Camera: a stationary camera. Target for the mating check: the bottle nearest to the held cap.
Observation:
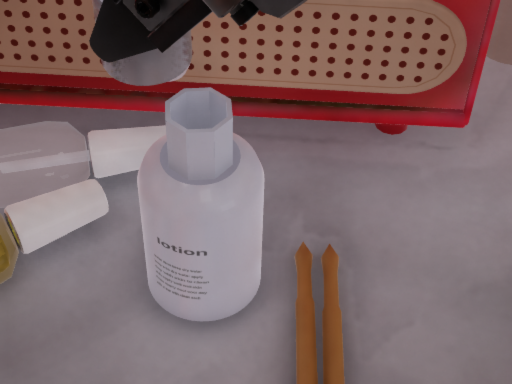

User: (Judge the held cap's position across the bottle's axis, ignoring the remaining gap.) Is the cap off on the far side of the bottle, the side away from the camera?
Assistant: Yes

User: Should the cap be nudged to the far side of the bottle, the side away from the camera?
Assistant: No

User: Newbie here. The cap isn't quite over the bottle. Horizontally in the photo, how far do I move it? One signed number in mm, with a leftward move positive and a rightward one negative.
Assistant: -13 mm
